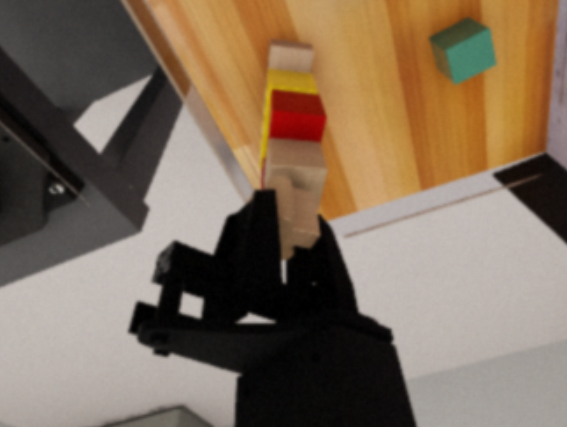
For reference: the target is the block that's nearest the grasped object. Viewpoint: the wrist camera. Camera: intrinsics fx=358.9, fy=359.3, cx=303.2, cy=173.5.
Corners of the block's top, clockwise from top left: [270, 166], [328, 170], [318, 213], [264, 210]
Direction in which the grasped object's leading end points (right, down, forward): [-0.07, -0.69, 0.72]
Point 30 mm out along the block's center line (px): [300, 232]
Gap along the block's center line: 7.9 mm
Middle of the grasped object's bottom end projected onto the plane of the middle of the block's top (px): [279, 188]

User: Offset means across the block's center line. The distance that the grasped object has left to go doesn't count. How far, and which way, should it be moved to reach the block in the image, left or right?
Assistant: 8.0 mm right

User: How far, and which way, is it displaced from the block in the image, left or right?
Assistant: 8.0 mm left
